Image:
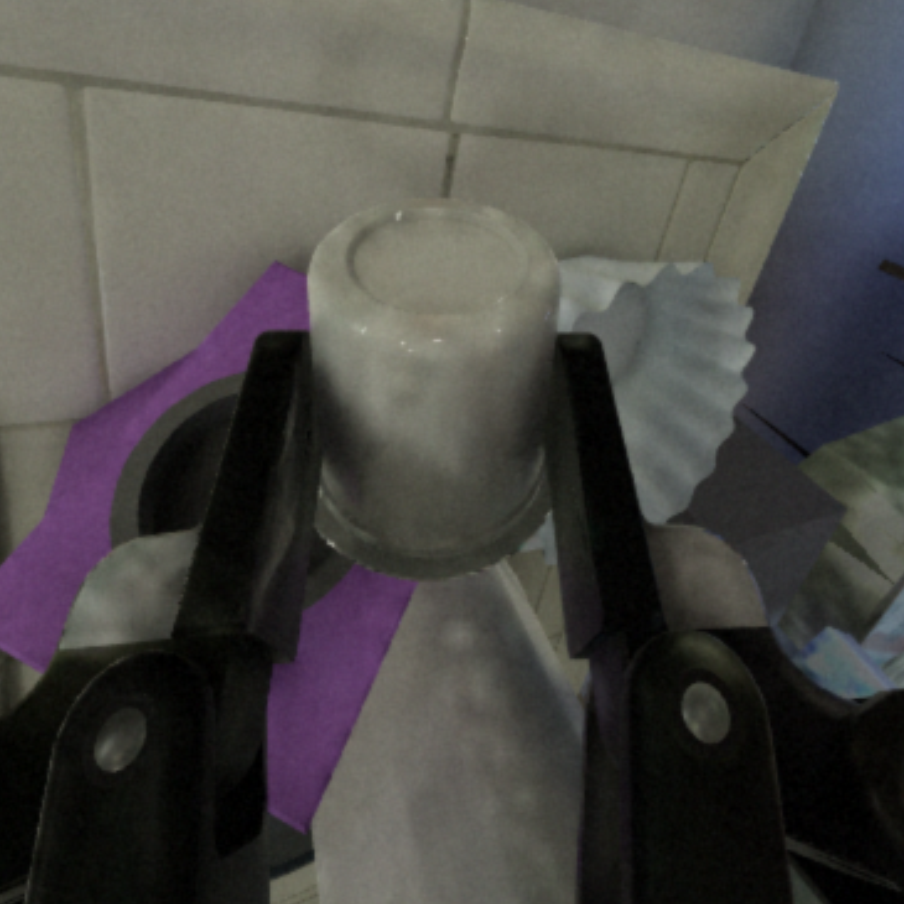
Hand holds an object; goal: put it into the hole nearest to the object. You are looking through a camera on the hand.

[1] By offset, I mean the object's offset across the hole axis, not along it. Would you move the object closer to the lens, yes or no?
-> No
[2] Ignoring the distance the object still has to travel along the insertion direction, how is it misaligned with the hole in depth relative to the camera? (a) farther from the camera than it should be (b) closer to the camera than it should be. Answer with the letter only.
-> b
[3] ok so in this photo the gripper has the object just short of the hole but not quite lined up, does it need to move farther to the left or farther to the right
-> farther to the left
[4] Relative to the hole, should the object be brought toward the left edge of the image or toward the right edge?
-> It should be brought toward the left edge.
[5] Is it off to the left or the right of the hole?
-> right
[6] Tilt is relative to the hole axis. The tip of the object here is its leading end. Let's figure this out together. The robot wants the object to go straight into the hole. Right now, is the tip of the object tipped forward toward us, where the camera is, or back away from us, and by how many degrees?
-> Forward toward us, 16 degrees.
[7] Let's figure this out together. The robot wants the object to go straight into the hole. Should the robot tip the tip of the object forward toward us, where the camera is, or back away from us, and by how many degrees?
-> Back away from us, 16 degrees.
